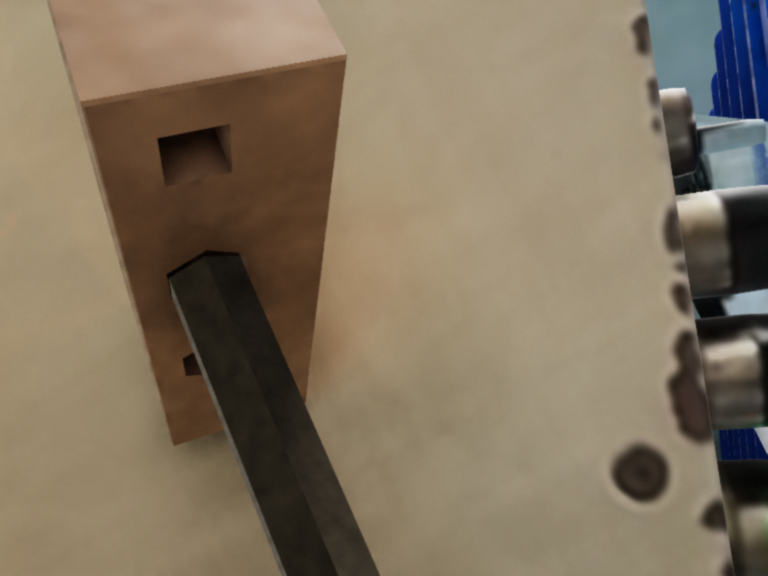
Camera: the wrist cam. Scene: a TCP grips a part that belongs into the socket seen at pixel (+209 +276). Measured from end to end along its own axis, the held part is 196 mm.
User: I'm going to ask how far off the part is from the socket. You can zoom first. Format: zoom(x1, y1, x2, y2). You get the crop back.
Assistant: zoom(0, 80, 400, 480)
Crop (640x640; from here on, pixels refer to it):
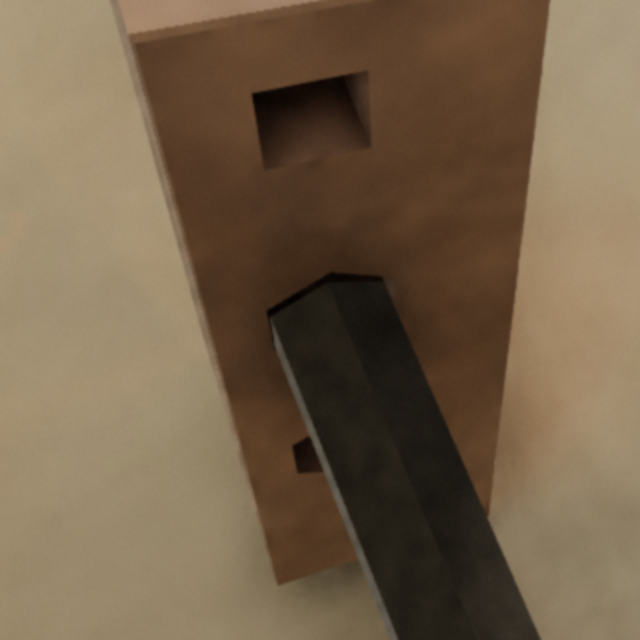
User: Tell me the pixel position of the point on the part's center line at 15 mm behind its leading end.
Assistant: [399, 485]
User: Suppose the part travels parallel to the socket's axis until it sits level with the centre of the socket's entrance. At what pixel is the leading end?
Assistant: [307, 255]
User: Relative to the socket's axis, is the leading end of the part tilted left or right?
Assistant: left
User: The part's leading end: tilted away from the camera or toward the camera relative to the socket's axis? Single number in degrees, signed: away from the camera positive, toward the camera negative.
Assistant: -7
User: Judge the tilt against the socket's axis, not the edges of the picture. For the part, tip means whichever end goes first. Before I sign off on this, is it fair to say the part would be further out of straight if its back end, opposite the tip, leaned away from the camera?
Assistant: Yes
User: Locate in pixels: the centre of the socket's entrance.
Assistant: [334, 314]
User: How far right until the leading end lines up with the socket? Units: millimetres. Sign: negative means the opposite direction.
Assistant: 0.5
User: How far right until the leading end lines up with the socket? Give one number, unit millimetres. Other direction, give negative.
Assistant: 0.5
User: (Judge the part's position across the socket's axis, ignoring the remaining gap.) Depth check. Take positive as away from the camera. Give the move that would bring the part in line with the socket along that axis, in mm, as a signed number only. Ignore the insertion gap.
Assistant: +9.4
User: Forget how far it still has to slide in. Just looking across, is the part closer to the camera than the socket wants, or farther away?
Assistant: closer
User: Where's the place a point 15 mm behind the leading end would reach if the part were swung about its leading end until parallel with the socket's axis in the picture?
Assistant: [387, 480]
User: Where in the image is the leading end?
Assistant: [328, 314]
